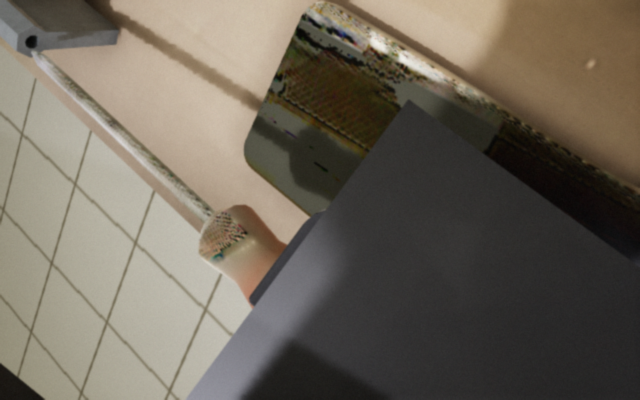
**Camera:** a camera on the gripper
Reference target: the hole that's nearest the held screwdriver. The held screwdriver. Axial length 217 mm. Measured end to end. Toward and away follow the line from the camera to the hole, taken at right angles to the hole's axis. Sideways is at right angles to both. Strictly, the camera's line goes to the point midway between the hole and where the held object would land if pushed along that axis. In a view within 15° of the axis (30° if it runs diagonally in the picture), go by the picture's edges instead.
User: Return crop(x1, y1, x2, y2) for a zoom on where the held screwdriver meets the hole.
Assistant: crop(0, 0, 100, 100)
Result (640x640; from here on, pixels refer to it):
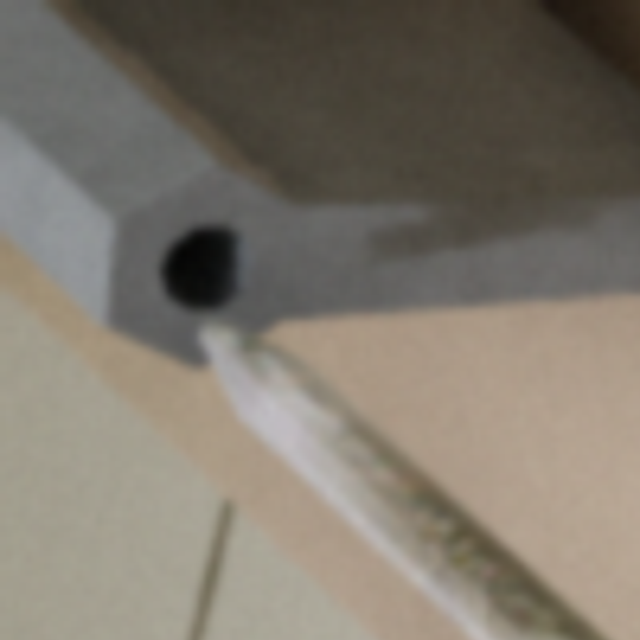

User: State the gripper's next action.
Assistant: Swing the held screwdriver's rear end 6° further from the camera, pivoting on its leading end. Move the held screwdriver 2.8 mm toward the top of the picture and 0.5 mm further from the camera. Then push it straight in.

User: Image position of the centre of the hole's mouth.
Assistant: (207, 268)

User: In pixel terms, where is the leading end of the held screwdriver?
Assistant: (216, 335)

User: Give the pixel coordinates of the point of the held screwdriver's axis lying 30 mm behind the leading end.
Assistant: (440, 544)

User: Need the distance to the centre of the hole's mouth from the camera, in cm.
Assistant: 29.0 cm

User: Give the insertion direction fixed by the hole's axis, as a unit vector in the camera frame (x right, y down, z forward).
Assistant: [-0.71, -0.59, 0.39]

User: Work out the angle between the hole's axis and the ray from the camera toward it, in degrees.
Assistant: 40°

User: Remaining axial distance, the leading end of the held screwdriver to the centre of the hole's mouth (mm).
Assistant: 5.6 mm

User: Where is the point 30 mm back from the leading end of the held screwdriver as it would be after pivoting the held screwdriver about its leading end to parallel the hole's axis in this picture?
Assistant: (470, 575)

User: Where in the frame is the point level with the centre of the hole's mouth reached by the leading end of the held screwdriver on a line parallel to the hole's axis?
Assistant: (171, 293)

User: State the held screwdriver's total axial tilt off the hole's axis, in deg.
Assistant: 6°
